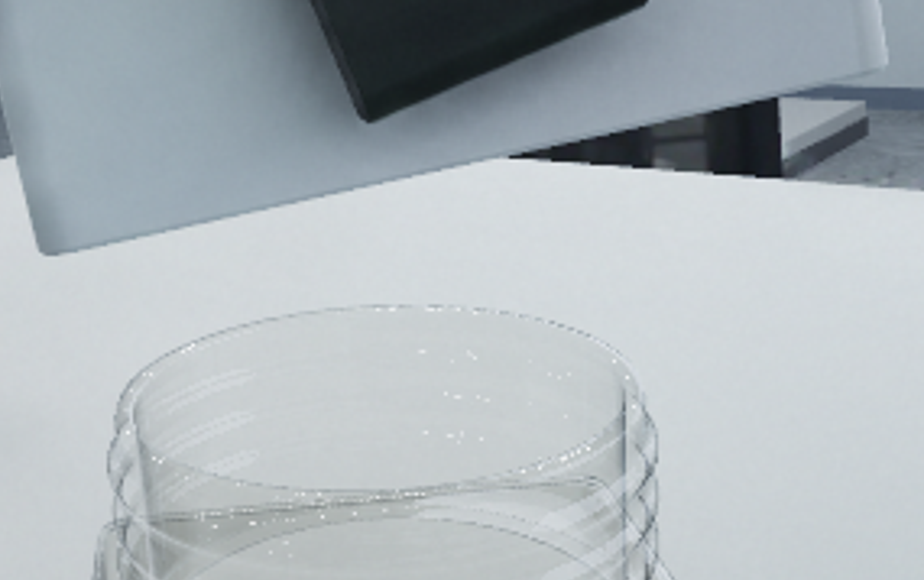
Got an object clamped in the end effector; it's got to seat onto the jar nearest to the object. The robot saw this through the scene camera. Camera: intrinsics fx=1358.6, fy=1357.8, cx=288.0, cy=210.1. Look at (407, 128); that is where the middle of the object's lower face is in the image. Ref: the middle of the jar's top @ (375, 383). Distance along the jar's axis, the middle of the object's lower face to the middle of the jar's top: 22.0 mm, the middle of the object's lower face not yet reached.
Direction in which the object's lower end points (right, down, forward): [0.21, 0.97, 0.15]
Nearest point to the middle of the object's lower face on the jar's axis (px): (361, 135)
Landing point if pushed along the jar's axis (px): (418, 373)
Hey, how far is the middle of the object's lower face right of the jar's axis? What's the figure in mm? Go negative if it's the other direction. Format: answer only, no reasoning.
3.8
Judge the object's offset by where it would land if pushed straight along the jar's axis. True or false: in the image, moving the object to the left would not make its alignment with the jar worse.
True
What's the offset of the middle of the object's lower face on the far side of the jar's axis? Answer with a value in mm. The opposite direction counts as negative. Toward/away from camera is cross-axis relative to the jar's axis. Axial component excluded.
2.2
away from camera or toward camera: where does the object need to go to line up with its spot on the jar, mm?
toward camera, 2.2 mm
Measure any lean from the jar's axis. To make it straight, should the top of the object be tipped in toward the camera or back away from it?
It should be tipped 4 degrees in toward the camera.
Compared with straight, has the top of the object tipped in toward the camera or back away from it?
It has tipped 4 degrees back away from the camera.
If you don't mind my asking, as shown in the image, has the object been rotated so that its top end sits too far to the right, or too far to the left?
Its top end sits 9° too far to the left.
